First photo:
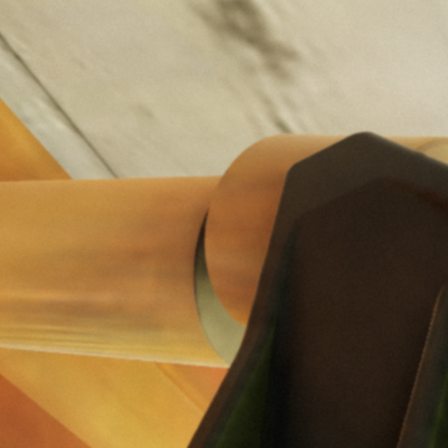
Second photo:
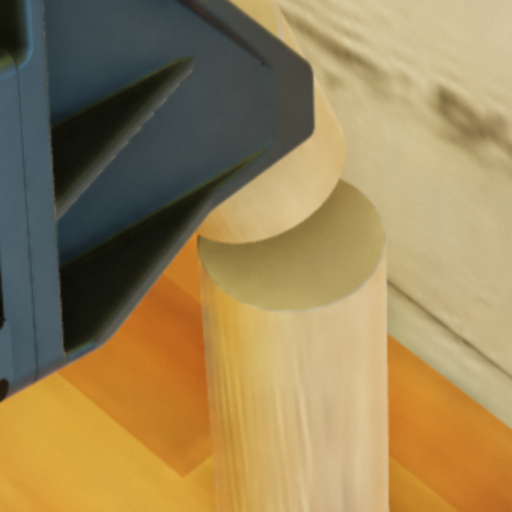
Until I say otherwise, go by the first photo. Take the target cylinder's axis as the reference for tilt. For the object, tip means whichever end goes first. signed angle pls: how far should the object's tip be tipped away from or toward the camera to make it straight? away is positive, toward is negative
-16.8°

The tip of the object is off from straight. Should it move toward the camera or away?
toward

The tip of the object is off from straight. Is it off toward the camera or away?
away

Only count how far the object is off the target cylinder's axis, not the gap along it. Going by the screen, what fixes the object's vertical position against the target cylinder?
Bring it lower

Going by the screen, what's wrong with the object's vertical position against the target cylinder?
It's high

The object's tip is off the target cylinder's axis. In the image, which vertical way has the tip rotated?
Up

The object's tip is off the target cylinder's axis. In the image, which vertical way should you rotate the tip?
Down

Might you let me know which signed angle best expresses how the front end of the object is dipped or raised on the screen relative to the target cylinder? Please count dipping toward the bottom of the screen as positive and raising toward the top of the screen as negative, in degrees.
-5.2°

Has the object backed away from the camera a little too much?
No
